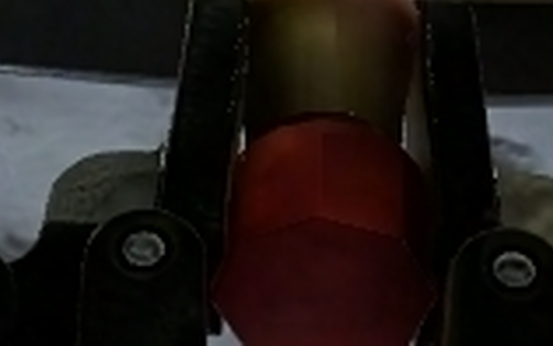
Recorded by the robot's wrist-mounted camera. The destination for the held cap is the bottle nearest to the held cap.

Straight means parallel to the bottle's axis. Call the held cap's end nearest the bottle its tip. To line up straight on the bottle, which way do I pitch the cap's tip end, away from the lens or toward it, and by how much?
Toward the lens, 4°
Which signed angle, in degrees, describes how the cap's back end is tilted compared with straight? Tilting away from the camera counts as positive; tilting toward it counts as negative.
-4°
